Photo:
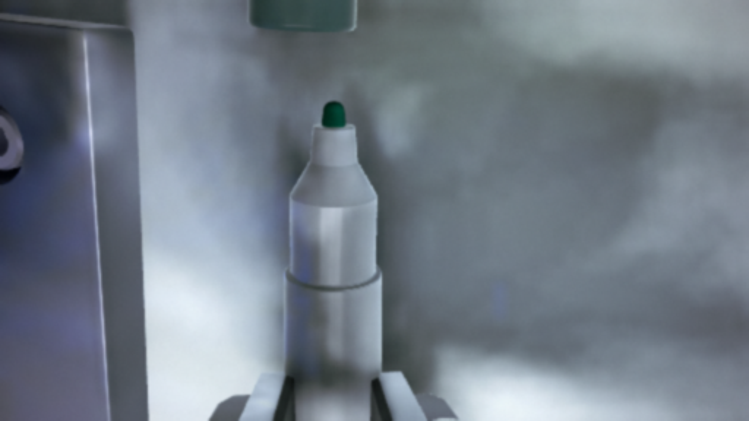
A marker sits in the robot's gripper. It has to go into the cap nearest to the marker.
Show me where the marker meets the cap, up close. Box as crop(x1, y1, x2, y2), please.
crop(170, 0, 470, 300)
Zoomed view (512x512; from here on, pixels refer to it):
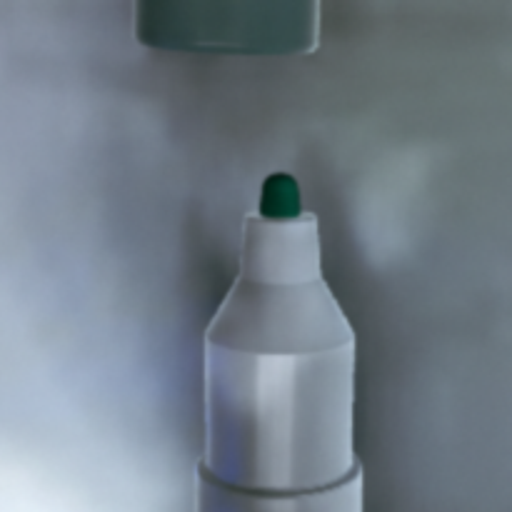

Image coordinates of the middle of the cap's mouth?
(226, 46)

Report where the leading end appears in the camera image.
(280, 173)

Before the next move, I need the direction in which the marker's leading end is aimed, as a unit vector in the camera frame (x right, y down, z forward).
[0.02, -0.96, -0.29]

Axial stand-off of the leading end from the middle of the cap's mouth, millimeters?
11.7 mm

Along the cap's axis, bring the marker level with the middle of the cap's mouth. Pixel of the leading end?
(284, 49)

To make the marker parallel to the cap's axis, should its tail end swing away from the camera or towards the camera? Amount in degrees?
3° away

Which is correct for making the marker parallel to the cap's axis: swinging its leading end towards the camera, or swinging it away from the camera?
Towards

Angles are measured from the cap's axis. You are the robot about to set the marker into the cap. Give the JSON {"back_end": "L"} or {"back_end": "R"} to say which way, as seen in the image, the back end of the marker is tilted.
{"back_end": "R"}

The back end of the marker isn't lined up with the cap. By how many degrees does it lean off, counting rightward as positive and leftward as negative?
+2°

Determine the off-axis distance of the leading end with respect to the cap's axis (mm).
5.5
